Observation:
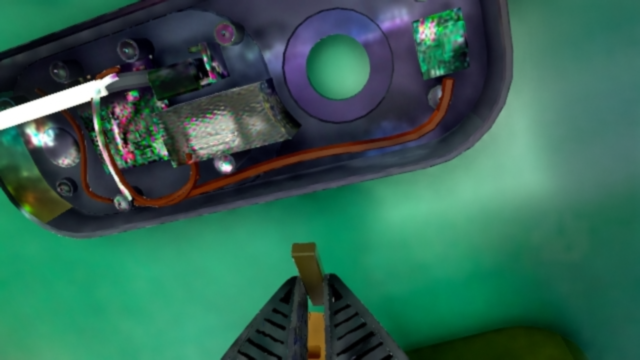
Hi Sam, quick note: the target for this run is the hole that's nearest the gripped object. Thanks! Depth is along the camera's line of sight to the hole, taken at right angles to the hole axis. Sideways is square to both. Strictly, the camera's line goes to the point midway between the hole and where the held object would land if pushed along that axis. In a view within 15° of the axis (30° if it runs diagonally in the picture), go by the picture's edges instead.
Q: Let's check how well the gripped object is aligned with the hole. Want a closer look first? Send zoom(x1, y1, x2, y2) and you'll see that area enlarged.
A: zoom(260, 210, 410, 360)
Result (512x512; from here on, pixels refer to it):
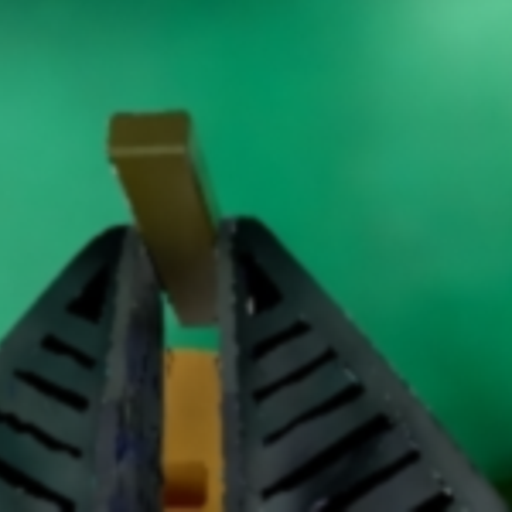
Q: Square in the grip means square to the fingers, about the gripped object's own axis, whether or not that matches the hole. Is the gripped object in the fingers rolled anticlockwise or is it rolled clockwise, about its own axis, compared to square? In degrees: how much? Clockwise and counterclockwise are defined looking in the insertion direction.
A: 3° clockwise
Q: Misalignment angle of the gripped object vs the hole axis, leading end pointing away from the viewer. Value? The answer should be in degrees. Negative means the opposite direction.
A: -1
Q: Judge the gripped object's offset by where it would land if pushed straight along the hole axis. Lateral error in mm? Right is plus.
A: 10.1 mm
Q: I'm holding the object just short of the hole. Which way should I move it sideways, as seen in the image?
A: Left.
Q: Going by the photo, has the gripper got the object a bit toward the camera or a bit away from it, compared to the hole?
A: A bit away from the camera, 3.2 mm.
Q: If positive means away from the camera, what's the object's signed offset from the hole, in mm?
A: +3.2 mm
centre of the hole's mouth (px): (173, 485)
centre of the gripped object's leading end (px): (212, 309)
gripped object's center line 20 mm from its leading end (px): (171, 198)
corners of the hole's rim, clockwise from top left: (140, 462), (208, 461), (206, 508), (137, 508)
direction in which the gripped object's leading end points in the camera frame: [0.16, 0.65, 0.74]
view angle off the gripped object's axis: 26°
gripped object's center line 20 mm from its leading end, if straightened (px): (169, 202)
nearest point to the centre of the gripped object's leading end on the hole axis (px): (122, 399)
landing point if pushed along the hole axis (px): (249, 404)
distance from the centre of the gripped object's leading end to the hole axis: 10.6 mm
